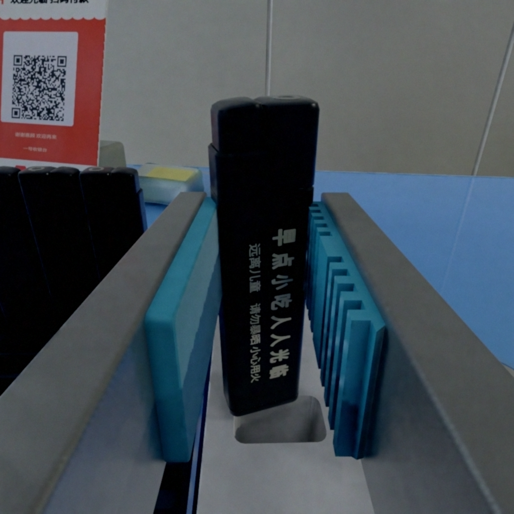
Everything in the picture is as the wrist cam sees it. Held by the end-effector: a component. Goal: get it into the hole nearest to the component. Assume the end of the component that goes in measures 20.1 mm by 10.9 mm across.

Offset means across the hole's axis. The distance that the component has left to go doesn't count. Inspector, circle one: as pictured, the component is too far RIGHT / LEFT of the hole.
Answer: Left
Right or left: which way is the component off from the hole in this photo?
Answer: It's off to the left.
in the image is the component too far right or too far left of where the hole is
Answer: too far left
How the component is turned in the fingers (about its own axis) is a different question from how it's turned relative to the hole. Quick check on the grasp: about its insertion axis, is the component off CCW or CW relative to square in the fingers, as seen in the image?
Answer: CCW
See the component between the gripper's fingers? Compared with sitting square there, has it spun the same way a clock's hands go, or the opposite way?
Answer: It has spun the opposite way to a clock's hands, by 19°.
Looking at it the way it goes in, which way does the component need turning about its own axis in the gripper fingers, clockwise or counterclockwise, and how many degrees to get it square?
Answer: 19° clockwise
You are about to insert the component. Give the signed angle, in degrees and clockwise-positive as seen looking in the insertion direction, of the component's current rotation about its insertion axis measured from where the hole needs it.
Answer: -16°
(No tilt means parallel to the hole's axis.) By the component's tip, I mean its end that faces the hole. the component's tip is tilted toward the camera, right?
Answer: no
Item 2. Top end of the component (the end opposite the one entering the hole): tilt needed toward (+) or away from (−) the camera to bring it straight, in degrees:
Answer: -2°
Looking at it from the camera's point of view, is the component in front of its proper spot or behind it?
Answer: behind
